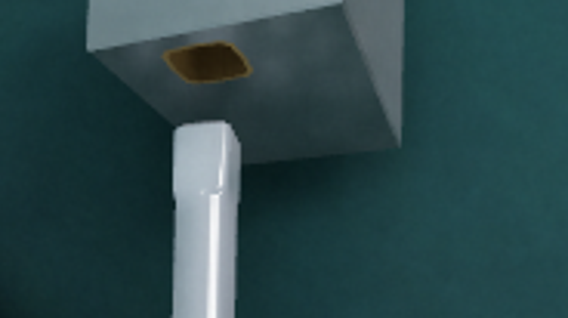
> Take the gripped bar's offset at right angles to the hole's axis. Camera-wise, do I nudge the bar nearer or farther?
nearer

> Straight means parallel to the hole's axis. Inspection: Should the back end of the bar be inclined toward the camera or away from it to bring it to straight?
The back end should be inclined 4° away from the camera.

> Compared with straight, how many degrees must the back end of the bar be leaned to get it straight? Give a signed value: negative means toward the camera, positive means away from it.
+4°
